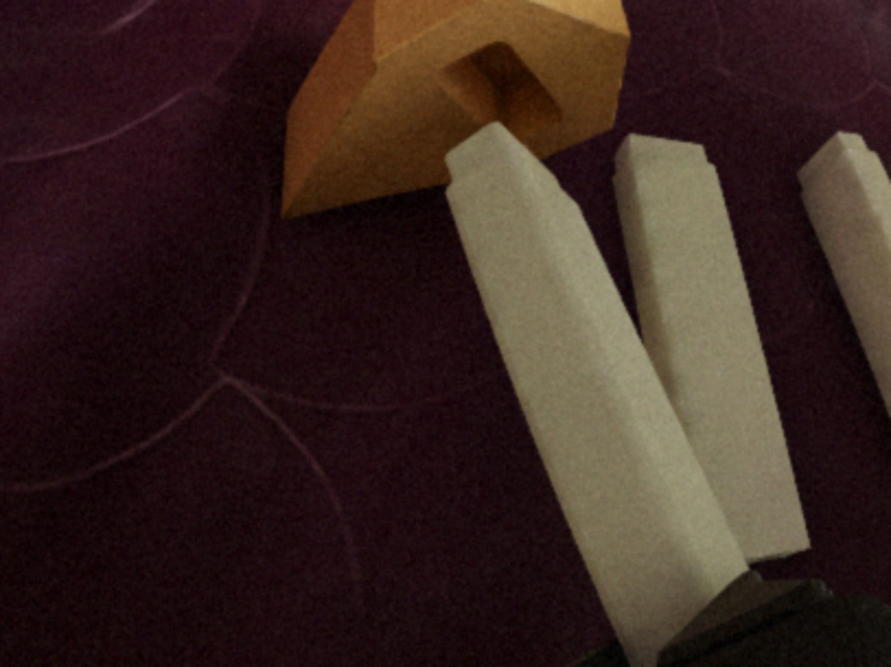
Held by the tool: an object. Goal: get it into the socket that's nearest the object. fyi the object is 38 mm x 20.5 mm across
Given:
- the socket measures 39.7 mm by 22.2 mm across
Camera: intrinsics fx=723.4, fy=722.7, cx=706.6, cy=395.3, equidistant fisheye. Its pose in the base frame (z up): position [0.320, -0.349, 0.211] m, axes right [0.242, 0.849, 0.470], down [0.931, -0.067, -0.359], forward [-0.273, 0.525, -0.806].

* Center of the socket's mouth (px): (502, 96)
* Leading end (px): (503, 169)
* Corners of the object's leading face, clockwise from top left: (441, 157), (496, 119), (559, 181), (510, 212)
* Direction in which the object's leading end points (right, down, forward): [-0.42, -0.86, 0.29]
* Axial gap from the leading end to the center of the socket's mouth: 25 mm
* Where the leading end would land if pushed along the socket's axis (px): (494, 97)
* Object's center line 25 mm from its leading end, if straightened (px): (515, 251)
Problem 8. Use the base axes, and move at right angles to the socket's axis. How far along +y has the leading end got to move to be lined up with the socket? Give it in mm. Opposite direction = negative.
2
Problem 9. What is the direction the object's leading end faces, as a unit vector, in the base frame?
[-0.98, -0.15, -0.13]
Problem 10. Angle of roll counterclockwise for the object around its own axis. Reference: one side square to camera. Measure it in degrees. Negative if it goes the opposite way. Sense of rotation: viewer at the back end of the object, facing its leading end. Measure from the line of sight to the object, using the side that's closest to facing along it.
18
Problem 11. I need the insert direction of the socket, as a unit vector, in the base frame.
[-1.00, 0.00, 0.00]
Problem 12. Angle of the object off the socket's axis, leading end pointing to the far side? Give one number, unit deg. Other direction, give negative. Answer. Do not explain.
4
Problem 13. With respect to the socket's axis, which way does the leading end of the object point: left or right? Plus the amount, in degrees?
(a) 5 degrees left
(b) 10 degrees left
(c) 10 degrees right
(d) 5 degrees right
b
